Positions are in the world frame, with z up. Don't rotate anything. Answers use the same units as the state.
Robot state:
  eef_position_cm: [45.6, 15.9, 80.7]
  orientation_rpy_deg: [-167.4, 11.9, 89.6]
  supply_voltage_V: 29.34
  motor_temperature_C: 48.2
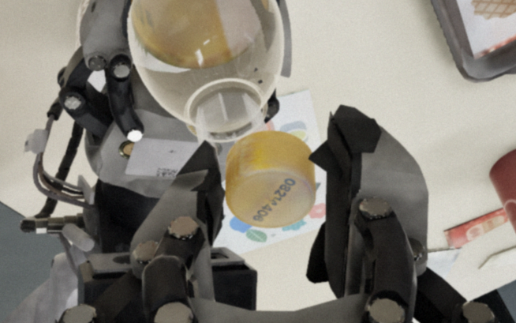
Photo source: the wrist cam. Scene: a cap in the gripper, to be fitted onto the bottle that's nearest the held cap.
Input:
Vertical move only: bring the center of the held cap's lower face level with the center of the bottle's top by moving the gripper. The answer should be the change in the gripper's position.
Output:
[0.0, 0.0, -1.3]
